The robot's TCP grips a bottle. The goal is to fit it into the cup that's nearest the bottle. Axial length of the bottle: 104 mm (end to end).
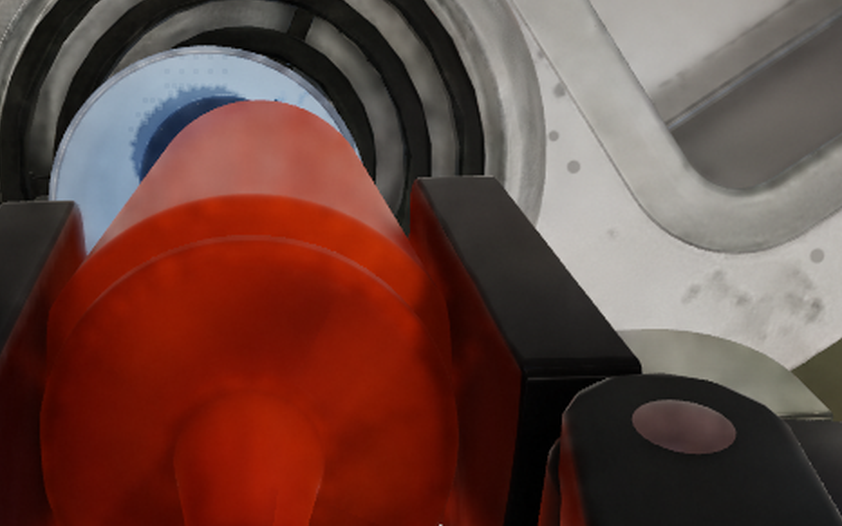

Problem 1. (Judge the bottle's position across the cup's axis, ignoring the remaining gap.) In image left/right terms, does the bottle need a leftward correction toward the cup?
Yes
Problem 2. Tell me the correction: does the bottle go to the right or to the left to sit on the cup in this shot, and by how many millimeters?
To the left, 7.7 millimeters
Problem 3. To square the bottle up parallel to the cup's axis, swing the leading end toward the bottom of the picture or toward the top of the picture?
Down
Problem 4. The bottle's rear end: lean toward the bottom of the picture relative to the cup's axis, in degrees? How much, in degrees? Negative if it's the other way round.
4
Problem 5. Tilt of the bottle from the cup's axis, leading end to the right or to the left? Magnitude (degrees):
0 degrees
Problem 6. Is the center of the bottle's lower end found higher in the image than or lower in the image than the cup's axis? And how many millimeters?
Lower, 0.3 mm
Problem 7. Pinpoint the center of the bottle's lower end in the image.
[260, 209]
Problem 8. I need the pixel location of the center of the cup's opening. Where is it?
[209, 206]
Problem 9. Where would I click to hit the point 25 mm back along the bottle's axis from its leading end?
[258, 247]
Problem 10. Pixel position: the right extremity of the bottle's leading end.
[370, 209]
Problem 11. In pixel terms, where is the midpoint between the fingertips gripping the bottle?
[250, 313]
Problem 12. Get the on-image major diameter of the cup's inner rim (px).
306 px
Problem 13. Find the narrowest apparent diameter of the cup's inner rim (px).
299 px
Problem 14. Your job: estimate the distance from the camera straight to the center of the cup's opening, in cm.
16.3 cm
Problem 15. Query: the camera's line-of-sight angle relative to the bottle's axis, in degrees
11 degrees
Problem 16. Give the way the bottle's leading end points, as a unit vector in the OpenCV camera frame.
[-0.03, -0.17, 0.98]
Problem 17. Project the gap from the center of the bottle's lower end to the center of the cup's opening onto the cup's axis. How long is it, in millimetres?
Hard to tell from nearly end-on: roughly 0 to 4 mm. A look from the side would help.
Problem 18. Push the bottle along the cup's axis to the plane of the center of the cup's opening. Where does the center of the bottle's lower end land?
[260, 208]
